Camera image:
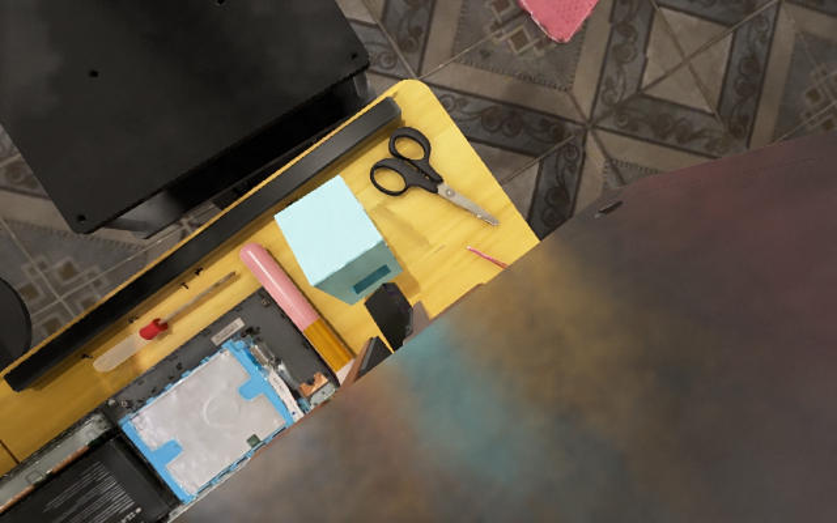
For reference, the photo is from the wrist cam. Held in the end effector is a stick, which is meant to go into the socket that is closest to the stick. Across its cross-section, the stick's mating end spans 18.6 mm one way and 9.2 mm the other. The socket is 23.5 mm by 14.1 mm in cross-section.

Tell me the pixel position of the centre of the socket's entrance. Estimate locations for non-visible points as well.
(370, 279)
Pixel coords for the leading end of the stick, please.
(378, 292)
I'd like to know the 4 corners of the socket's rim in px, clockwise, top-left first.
(348, 289), (385, 264), (391, 271), (357, 294)
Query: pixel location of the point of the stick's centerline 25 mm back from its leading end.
(404, 332)
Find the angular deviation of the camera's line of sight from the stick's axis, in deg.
70.7°
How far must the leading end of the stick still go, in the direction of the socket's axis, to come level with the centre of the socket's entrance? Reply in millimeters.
10.5 mm
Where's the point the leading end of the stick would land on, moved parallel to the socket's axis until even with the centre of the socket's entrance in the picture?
(368, 276)
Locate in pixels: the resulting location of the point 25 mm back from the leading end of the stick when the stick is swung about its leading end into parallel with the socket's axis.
(403, 332)
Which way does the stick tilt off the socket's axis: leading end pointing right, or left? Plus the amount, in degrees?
left, 0.9°
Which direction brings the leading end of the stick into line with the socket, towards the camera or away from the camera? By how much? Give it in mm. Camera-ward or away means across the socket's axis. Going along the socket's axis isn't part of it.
away, 6.1 mm
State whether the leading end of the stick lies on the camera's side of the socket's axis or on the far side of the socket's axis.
camera's side
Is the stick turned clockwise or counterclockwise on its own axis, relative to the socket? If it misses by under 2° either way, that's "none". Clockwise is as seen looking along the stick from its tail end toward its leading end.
counterclockwise
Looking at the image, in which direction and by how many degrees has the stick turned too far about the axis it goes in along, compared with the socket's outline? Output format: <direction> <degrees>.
counterclockwise 30.5
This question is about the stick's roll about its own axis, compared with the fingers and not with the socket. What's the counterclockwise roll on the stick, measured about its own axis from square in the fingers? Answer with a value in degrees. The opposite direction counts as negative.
+23.8
